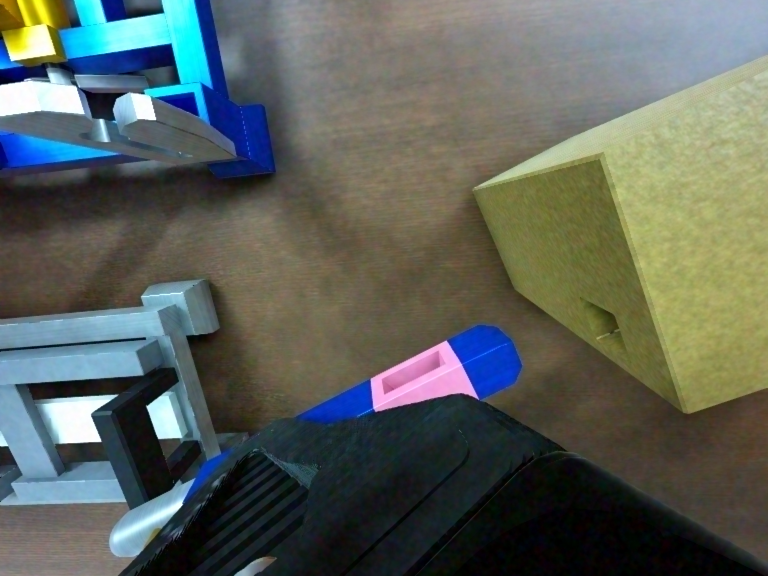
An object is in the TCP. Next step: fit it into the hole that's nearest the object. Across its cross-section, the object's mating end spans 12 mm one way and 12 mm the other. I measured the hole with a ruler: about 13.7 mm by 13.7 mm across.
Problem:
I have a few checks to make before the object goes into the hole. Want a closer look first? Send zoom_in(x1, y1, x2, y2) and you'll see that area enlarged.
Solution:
zoom_in(348, 130, 768, 550)
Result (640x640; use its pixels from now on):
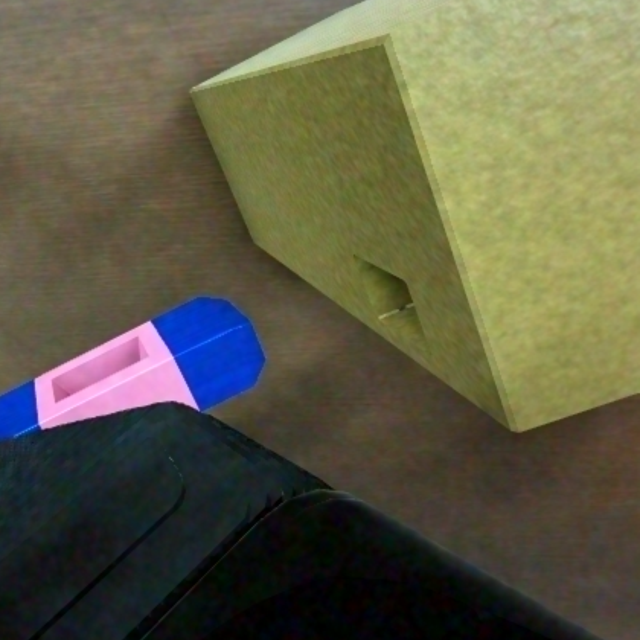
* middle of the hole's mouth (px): [389, 301]
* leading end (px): [246, 328]
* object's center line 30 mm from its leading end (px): [86, 407]
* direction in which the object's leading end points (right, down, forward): [0.89, -0.46, -0.05]
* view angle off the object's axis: 78°
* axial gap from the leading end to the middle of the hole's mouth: 22.6 mm
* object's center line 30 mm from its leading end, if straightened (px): [85, 395]
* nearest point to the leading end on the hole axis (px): [257, 354]
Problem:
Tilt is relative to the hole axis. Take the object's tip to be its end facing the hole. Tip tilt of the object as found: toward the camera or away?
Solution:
As found, the tip is tilted 6° away from the camera.
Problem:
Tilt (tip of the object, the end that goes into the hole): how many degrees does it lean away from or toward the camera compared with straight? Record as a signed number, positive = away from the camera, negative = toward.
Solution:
6°
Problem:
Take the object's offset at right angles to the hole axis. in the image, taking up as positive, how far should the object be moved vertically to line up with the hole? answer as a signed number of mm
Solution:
-4.5 mm
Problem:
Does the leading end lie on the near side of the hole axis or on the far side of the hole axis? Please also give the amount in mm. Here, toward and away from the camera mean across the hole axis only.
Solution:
near side, 4.9 mm
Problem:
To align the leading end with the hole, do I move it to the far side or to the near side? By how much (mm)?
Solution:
far side, 4.9 mm
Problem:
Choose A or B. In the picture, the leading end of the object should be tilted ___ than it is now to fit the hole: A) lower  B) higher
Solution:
A
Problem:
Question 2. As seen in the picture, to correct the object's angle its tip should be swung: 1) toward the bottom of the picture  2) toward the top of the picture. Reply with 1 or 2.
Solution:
1
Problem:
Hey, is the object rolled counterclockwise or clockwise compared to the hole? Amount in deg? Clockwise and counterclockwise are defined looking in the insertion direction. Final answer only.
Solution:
clockwise, 7°
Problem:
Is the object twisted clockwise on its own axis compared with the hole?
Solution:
yes
